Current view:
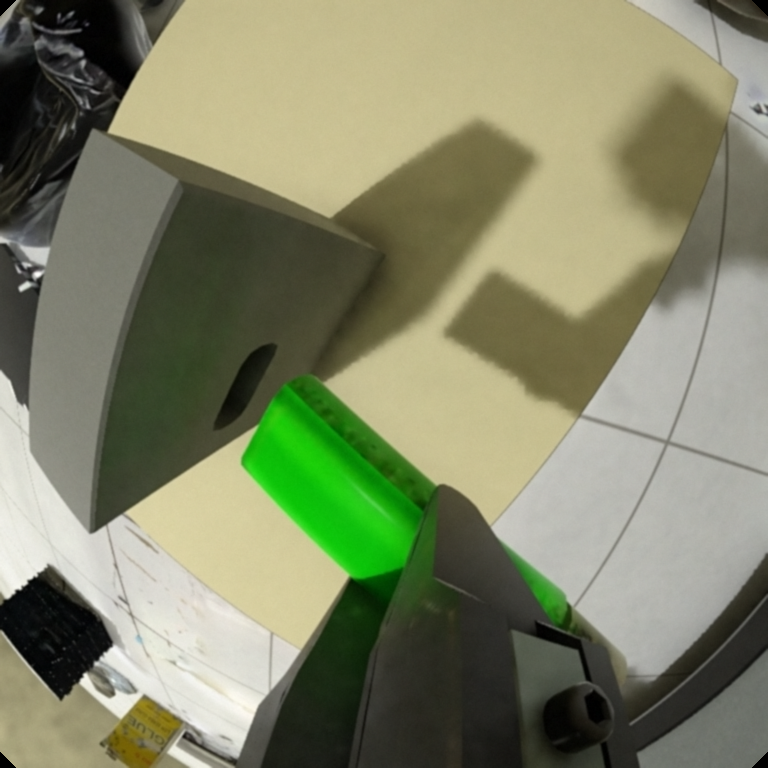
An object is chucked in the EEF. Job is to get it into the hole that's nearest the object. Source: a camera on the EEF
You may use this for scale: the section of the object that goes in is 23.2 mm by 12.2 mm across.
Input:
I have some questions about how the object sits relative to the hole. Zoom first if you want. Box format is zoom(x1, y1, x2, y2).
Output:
zoom(80, 190, 460, 570)
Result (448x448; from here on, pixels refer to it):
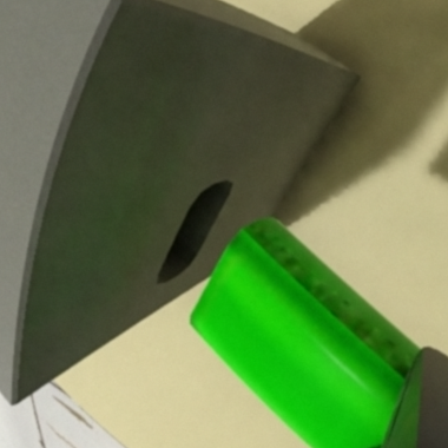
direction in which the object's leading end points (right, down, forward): [-0.74, -0.64, 0.22]

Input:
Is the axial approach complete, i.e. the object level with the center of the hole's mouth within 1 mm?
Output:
no
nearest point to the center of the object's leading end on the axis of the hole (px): (247, 278)
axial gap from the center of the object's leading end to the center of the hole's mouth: 14.2 mm
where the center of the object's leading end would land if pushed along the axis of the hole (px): (170, 221)

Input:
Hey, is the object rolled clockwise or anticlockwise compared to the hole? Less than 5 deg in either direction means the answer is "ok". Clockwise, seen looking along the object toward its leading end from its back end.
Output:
ok

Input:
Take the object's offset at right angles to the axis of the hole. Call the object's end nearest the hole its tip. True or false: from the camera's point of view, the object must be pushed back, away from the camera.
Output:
True

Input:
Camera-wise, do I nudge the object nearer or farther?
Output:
farther
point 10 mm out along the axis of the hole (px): (231, 264)

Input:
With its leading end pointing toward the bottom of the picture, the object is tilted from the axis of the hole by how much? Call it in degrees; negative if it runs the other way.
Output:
-6

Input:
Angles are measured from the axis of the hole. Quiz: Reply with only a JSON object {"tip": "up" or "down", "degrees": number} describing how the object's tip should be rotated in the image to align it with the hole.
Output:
{"tip": "down", "degrees": 6}
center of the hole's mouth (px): (193, 233)
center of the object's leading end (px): (232, 273)
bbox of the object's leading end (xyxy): [189, 217, 278, 323]
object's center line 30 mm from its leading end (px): (370, 404)

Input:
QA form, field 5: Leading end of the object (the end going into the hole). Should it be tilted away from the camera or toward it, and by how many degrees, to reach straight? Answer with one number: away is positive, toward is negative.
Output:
-9°

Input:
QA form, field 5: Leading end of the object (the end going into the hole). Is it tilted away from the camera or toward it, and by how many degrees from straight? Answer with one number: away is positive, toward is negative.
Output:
9°
